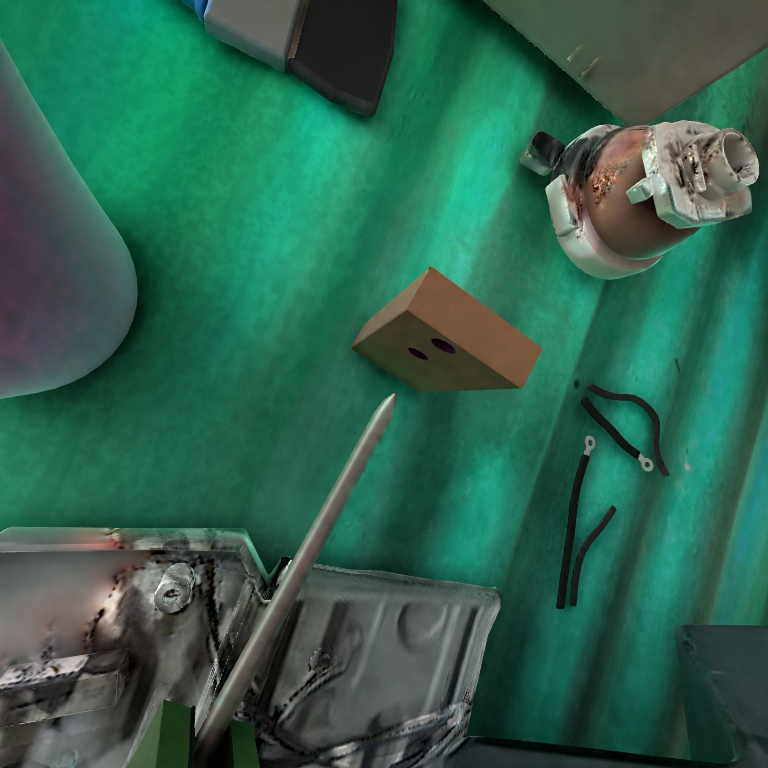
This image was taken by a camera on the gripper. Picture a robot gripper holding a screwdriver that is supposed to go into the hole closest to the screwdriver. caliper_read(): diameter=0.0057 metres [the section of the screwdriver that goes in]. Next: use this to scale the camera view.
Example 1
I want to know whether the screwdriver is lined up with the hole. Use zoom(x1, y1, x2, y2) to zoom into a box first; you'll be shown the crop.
zoom(340, 290, 530, 480)
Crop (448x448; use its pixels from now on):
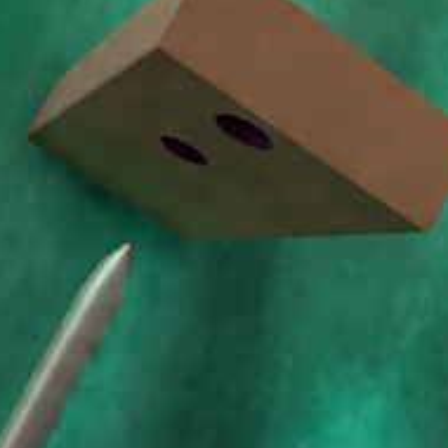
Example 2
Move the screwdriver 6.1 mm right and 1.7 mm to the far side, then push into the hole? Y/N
No. Swing the screwdriver's back end 5 degrees to the far side, pivoting on its leading end. Then make that move, and slide it straight in.
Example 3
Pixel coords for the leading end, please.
(128, 246)
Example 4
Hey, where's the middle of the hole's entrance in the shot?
(243, 132)
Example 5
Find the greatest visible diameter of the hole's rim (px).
62
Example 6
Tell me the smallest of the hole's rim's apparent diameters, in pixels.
21
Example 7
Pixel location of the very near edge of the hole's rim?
(249, 122)
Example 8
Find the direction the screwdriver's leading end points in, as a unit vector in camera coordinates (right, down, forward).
[0.47, -0.84, 0.27]
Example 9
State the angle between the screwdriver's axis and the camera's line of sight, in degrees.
75
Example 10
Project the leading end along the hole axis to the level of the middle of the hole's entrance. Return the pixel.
(206, 107)
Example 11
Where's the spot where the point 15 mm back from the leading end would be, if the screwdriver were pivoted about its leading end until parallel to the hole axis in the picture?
(72, 344)
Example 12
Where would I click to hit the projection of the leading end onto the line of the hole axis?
(167, 269)
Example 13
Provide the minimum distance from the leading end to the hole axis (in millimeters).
6.3
